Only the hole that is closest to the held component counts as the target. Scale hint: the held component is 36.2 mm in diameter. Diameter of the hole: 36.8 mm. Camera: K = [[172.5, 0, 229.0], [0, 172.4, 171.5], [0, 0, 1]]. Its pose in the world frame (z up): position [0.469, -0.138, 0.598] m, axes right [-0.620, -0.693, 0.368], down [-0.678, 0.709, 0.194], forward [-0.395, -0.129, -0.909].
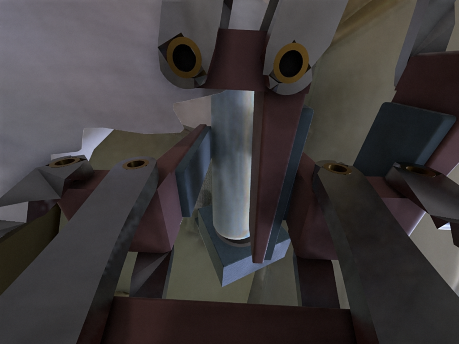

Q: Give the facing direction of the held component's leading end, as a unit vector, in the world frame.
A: [-0.78, 0.60, -0.17]
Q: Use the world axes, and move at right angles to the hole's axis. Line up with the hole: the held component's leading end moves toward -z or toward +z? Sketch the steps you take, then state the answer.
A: Move to the right ≈ 2.5 mm, along [-0.67, -0.58, 0.46]
Move away from the viewer ≈ 10.0 mm, along [-0.06, -0.58, -0.81]
z: 2.5 × 0.46 + 10.0 × -0.81 = -7.0 mm
Final answer: -z
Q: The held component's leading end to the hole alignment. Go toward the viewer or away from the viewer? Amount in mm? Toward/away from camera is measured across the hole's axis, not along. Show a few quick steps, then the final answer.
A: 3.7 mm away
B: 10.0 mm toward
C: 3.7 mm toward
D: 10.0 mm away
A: Leading end at x=235, y=224, hole at x=238, y=225
Gap along the axis ≈ 12.4 mm
Pushed straight in, it lands at x=234, y=234
Its miss has a component of 9.4 px toward the viewer
Scale that way ≈ 0.94 px/mm
Offset = 9.4 / 0.94 = 10.0 mm
Final answer: D
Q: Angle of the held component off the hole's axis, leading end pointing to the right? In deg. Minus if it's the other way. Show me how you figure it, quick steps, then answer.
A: Leading end at x=235, y=224
50 mm back along its center line: x=236, y=165
If it were straight, that would be at x=242, y=171
The difference has a component of 6.9 px to the left
At about 1.5 px/mm, that's 6.9 / 1.5 = 4.6 mm
Its back end leans asin(4.6 / 50) = 5° that way, so its leading end points to the right
Final answer: 5
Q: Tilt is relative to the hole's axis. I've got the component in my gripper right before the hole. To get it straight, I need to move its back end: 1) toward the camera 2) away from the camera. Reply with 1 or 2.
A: 1
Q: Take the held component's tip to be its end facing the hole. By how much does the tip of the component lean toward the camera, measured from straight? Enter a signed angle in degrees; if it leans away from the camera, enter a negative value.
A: 9°
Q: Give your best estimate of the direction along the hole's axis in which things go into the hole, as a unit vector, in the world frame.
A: [-0.74, 0.57, -0.35]
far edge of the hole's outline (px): x=240, y=210
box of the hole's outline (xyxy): [217, 210, 259, 243]
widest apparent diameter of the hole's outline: 42 px
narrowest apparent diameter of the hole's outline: 33 px
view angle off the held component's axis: 50°
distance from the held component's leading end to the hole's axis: 10.3 mm
